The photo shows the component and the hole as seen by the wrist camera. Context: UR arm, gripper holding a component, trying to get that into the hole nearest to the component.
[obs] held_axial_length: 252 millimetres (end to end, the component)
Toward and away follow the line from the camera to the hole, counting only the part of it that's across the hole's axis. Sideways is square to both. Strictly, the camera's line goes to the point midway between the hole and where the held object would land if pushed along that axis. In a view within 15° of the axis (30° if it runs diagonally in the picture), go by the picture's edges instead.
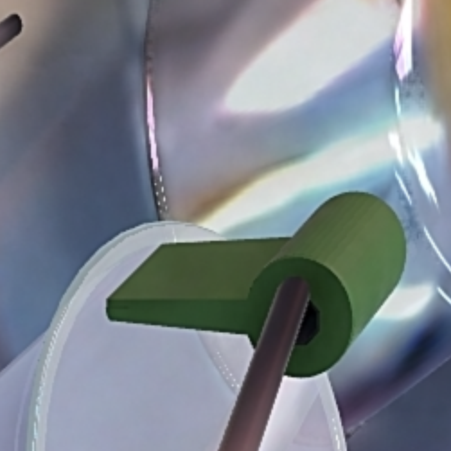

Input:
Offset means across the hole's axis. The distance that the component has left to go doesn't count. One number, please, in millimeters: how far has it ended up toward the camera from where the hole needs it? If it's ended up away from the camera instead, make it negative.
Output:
+4 mm
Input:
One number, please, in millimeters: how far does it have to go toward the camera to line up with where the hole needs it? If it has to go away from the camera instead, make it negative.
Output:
-4 mm
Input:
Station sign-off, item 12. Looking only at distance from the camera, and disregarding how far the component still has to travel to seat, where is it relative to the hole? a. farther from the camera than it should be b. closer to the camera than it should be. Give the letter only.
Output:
b
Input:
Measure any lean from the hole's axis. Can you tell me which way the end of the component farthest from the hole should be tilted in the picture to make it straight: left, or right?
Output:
Left
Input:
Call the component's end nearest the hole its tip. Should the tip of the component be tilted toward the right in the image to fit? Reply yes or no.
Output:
yes
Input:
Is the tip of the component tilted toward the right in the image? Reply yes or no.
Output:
no
